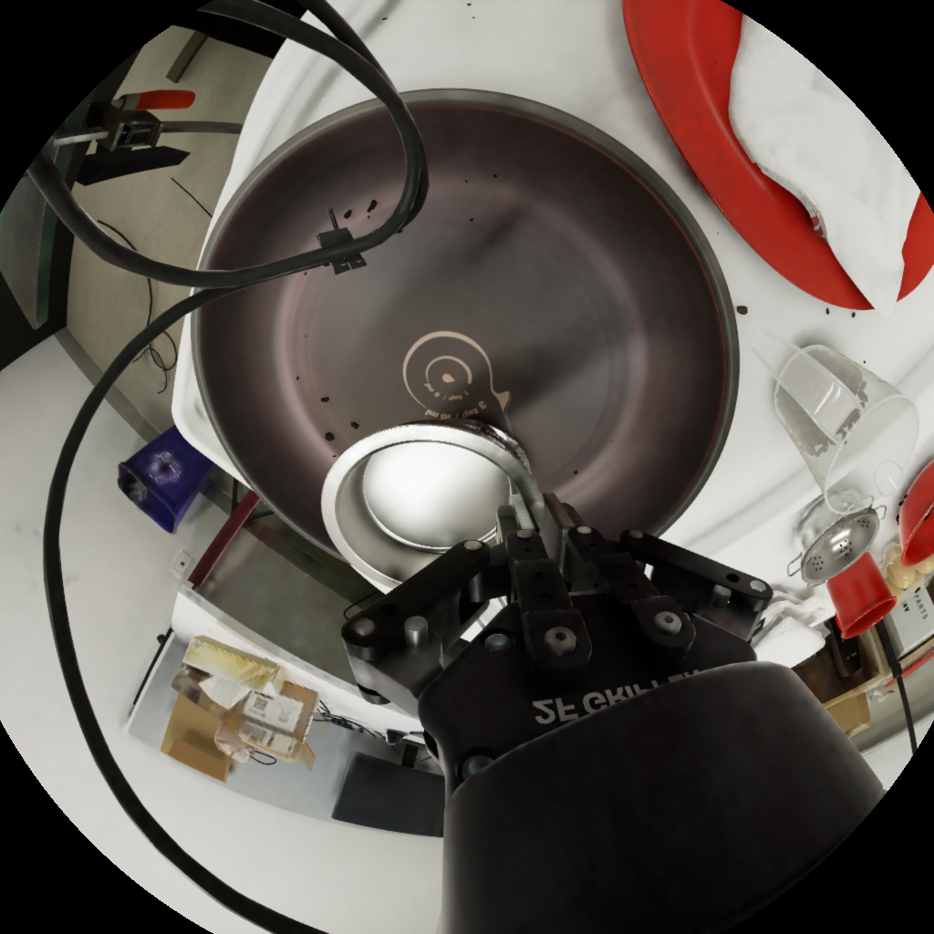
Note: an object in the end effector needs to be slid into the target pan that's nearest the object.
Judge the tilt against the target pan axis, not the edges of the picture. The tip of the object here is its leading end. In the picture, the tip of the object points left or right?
left

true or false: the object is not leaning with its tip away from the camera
false

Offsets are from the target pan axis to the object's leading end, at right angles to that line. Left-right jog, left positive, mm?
16.0 mm

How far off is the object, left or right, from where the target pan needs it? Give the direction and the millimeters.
16.0 mm right

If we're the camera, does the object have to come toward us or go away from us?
toward us
